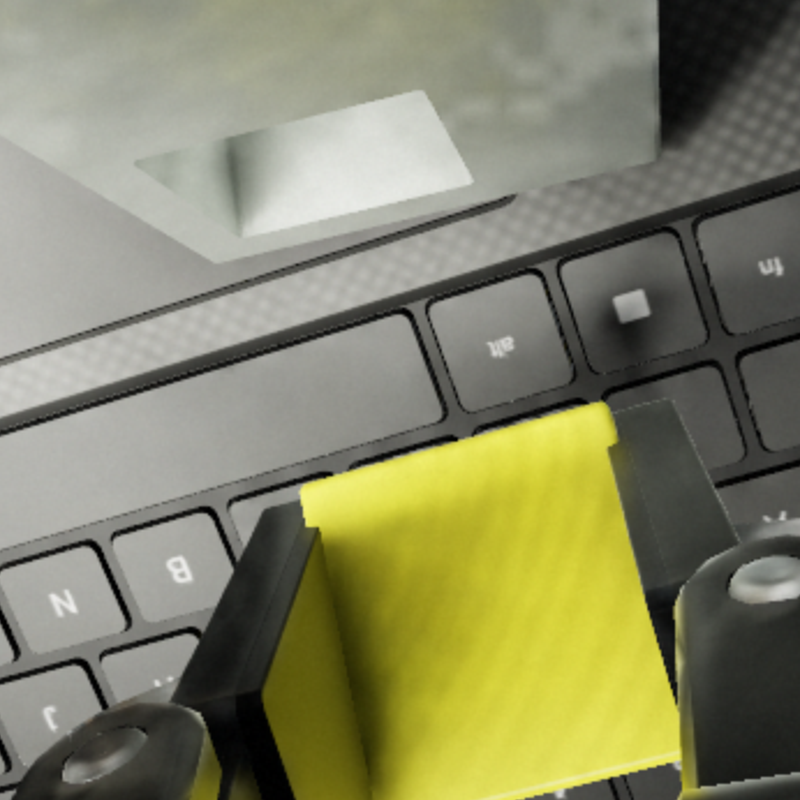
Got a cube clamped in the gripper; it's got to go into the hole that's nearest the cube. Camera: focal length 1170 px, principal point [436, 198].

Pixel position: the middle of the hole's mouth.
[319, 173]
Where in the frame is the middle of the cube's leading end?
[477, 461]
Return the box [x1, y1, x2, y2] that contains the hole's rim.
[128, 89, 475, 238]
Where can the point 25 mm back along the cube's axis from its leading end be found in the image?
[543, 723]
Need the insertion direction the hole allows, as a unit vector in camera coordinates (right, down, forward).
[-0.18, -0.94, 0.30]
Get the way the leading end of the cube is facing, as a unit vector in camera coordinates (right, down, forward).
[-0.23, -0.90, 0.36]
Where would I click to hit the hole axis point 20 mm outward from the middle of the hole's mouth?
[348, 351]
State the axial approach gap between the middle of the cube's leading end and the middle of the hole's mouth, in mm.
33.5 mm
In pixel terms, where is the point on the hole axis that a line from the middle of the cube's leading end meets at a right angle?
[369, 481]
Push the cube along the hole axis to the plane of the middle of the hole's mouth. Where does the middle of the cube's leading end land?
[419, 155]
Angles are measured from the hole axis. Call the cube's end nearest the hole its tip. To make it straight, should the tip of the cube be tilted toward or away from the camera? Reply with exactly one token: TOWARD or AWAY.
TOWARD
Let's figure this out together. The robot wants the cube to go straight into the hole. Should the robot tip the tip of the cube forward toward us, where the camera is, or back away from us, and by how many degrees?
Forward toward us, 3.7 degrees.
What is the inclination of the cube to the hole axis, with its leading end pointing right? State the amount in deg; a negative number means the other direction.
-3.1
